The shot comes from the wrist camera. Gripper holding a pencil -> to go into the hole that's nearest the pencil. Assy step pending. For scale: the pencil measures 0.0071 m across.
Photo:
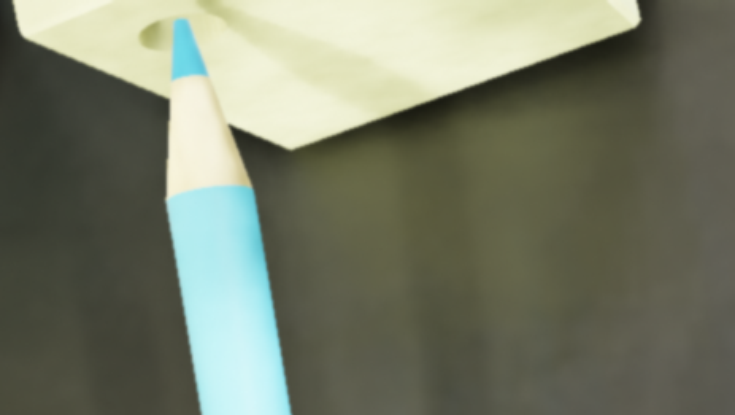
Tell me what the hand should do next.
Tilt the pencil's back end 3 deg right and 4 deg closer to the camera, pivoting on its leading end. Move the pencil 9 mm farther from the camera. Then push it straight in.
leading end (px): [180, 17]
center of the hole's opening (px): [182, 32]
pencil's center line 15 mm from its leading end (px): [210, 201]
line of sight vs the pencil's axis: 72 deg
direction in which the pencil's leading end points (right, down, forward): [-0.16, -0.99, -0.02]
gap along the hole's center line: 3 mm
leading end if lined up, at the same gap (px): [188, 60]
